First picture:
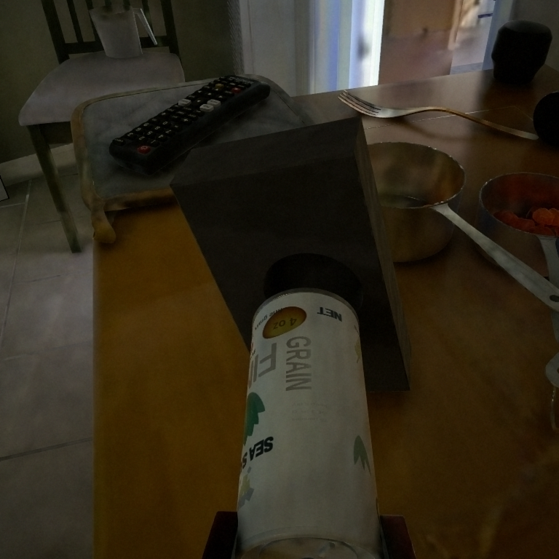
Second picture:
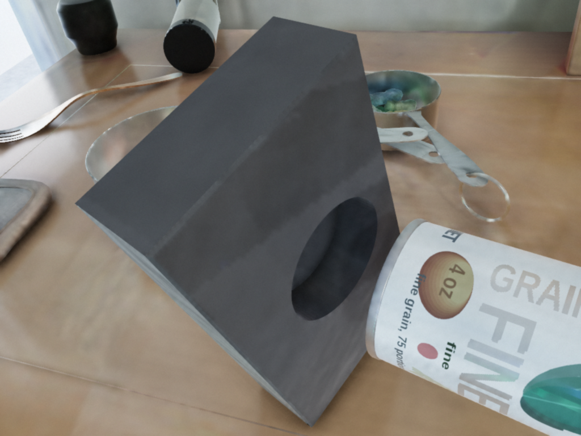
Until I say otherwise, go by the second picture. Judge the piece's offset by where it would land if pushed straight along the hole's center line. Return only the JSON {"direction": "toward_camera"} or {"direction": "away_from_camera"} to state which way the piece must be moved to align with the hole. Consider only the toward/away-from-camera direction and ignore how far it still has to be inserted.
{"direction": "away_from_camera"}

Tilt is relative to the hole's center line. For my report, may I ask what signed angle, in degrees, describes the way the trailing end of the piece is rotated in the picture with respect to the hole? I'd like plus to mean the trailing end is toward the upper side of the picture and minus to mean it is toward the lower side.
+8°

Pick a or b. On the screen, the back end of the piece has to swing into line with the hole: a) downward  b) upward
a

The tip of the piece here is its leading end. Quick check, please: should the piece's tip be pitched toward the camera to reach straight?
No

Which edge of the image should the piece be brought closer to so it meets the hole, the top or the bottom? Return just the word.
bottom

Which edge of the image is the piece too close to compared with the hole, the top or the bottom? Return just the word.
top

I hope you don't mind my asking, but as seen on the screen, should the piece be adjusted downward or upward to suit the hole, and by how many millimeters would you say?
Downward, 1.4 mm
